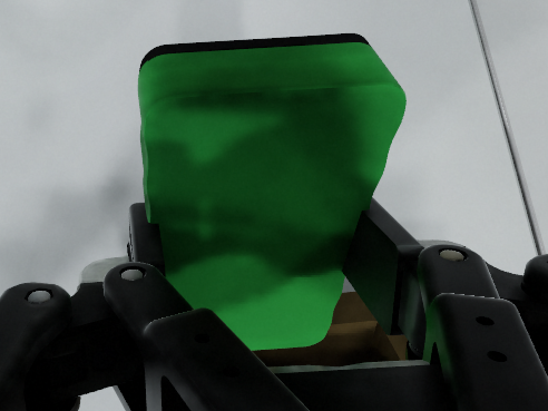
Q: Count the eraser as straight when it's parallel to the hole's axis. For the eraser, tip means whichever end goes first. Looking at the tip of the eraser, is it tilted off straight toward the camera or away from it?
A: Away

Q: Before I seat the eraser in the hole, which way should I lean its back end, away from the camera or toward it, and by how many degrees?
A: Away from the camera, by 7.1 degrees.

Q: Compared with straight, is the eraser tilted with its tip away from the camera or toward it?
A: It's tilted with its tip away from the camera.

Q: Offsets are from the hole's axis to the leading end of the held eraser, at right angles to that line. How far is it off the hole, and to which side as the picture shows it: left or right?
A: 25.2 mm to the left

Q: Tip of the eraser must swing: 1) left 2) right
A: 2

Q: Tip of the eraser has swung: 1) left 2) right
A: 1

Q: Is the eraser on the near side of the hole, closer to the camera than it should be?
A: No

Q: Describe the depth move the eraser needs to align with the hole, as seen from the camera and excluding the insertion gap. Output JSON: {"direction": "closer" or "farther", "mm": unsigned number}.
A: {"direction": "closer", "mm": 0.7}

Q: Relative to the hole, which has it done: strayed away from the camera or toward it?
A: away

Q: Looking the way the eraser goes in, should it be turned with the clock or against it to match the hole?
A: Against it

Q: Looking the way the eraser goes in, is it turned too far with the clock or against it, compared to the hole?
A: With it
